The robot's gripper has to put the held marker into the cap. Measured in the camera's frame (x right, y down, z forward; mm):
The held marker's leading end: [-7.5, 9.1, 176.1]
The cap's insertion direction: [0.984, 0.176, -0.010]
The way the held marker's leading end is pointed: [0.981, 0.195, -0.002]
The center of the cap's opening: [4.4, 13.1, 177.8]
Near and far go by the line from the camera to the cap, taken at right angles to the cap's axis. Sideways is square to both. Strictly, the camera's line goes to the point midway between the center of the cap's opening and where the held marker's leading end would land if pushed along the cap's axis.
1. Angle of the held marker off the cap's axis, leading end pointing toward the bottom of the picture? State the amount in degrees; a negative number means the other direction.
1.1
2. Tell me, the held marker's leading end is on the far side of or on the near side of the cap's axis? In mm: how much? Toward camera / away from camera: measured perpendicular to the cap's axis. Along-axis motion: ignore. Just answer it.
near side, 2.0 mm
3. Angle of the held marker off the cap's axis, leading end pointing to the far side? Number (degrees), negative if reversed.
0.6
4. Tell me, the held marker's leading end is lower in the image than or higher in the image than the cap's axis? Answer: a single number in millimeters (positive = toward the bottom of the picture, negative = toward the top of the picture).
-1.7
